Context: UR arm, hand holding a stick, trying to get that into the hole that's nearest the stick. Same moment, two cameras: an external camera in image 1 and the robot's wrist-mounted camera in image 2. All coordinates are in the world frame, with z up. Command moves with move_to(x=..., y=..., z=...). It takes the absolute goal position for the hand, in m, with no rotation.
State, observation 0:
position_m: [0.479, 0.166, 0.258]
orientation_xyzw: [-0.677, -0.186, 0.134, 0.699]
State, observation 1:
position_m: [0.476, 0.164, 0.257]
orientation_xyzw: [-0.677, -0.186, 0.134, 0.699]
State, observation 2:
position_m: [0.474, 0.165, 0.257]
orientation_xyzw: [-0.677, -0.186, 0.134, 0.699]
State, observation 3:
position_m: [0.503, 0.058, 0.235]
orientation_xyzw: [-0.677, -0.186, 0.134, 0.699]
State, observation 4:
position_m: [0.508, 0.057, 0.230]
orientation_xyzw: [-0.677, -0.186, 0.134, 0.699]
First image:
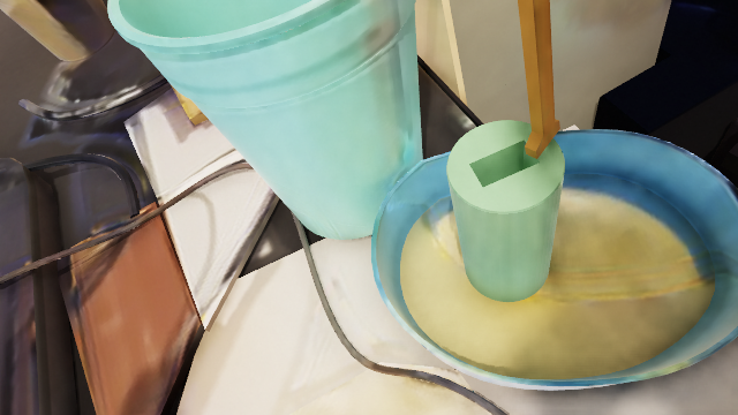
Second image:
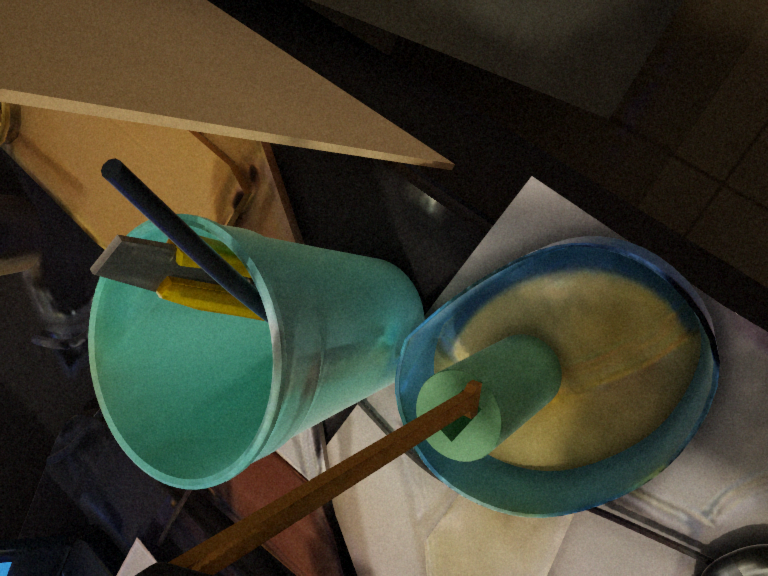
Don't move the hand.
move_to(x=0.508, y=0.057, z=0.230)
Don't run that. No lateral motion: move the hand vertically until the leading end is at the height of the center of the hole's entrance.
move_to(x=0.508, y=0.057, z=0.227)
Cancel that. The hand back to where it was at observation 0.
move_to(x=0.479, y=0.166, z=0.258)
